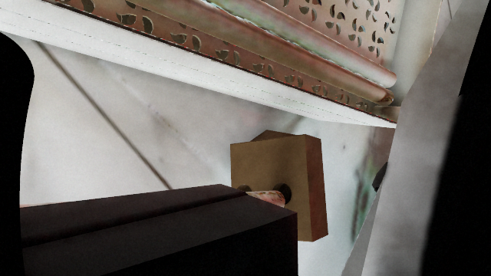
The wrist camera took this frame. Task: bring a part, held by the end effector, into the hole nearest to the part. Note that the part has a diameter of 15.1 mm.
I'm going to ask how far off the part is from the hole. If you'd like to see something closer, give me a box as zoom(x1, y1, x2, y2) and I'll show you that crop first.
zoom(220, 150, 320, 250)
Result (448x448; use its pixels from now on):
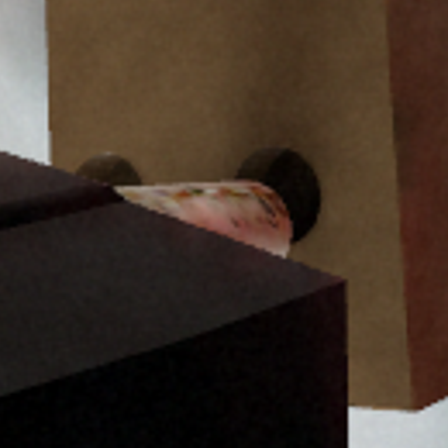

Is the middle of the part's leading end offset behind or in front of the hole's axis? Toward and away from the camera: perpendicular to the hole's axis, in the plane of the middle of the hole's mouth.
behind

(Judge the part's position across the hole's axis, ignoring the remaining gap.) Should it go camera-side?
Yes.

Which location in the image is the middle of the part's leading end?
(249, 228)

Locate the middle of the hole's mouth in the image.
(275, 196)

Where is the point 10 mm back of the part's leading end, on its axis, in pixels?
(220, 232)

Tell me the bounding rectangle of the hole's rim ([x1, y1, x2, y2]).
[232, 146, 320, 246]

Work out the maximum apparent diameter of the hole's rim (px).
101

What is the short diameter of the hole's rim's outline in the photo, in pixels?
88

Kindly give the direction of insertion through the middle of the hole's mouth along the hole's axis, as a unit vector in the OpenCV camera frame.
[0.55, 0.12, 0.82]

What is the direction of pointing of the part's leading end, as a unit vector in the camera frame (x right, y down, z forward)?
[0.54, 0.12, 0.83]

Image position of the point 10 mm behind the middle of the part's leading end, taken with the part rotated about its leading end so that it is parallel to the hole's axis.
(219, 232)

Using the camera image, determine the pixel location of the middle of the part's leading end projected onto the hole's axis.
(254, 198)

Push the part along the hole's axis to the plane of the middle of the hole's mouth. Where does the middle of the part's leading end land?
(271, 225)
